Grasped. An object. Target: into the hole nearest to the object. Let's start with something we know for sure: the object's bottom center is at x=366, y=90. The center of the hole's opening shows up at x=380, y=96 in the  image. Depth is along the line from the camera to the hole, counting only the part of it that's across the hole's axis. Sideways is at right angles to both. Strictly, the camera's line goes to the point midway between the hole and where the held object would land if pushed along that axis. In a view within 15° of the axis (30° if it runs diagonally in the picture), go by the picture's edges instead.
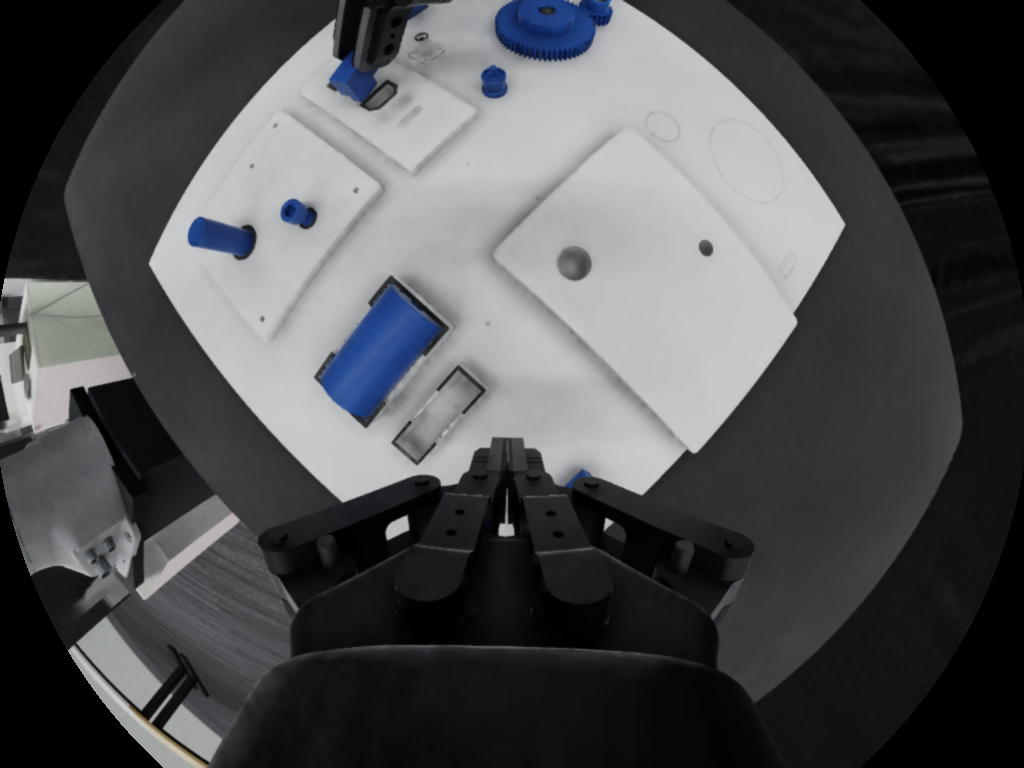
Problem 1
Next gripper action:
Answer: Move the object 5.0 mm right and 3.5 mm towards the camera. Then guide it straight in.
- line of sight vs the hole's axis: 42 degrees
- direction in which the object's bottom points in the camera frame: [0.01, -0.20, 0.98]
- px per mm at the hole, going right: 1.7
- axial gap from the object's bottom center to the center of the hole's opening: 8.0 mm
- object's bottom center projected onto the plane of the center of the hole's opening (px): x=370, y=97
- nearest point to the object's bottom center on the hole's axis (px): x=376, y=89
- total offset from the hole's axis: 6.1 mm
